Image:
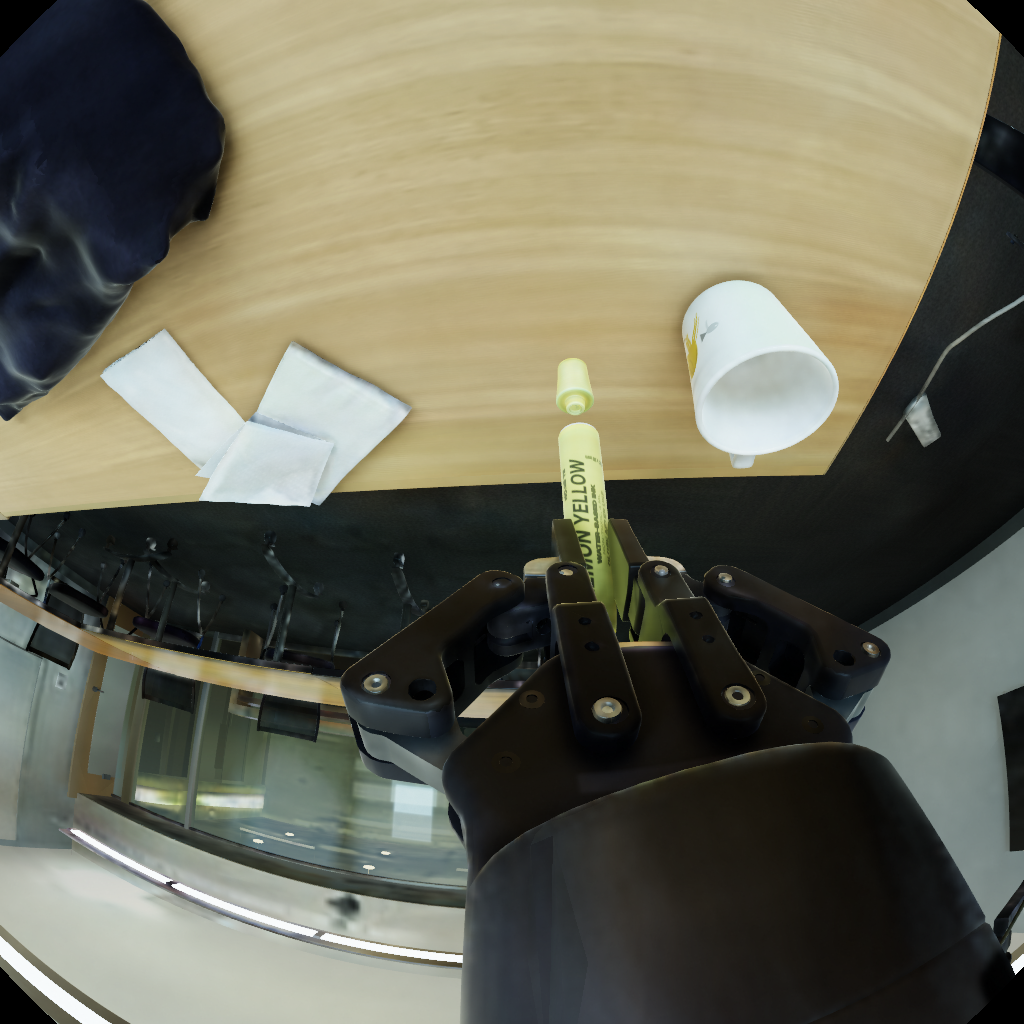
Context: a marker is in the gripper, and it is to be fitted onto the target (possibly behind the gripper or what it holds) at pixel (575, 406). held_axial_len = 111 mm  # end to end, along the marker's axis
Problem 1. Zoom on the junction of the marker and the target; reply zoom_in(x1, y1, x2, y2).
zoom_in(510, 370, 640, 500)
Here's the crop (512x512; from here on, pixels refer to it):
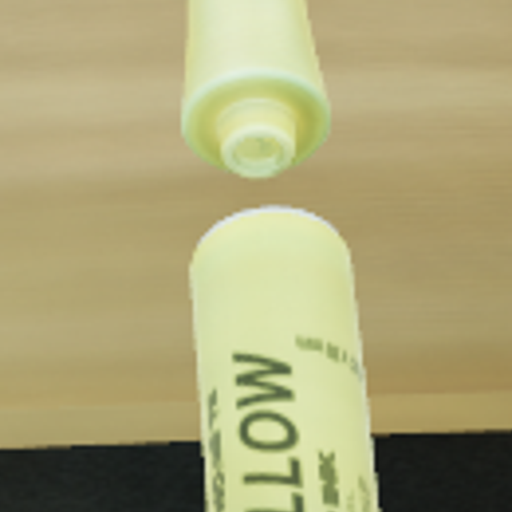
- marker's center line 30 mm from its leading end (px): (290, 470)

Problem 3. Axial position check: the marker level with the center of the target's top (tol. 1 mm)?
no
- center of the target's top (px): (257, 144)

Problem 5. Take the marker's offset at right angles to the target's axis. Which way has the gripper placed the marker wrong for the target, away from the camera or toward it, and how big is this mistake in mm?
Toward the camera, 2.5 mm.
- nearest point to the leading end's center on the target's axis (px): (267, 272)
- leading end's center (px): (269, 258)
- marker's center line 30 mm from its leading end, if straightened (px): (284, 475)
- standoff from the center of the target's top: 0.0206 m

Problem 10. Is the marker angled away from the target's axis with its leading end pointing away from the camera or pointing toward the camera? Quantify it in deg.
away, 1°
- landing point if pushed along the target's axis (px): (259, 130)
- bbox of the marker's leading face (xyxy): [190, 202, 348, 310]
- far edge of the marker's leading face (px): (273, 309)
